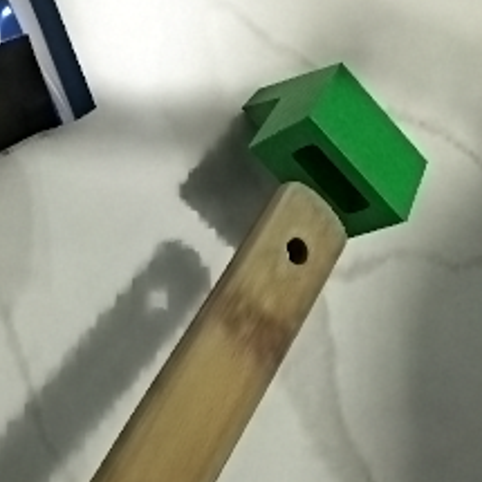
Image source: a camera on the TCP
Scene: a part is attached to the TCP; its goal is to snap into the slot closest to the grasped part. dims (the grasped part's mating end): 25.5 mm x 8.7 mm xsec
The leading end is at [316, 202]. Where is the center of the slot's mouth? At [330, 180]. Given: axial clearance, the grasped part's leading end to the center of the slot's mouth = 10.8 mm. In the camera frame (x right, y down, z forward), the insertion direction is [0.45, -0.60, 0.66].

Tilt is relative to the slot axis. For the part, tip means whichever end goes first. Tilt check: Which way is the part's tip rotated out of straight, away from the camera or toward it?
The tip is rotated 5° toward the camera.
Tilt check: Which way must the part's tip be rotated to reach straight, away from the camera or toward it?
The tip must be rotated 5° away from the camera.
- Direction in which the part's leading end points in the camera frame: [0.51, -0.63, 0.58]
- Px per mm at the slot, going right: 3.4
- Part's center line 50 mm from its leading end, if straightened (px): [244, 347]
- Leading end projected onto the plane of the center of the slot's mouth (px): [329, 178]
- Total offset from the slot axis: 0.9 mm
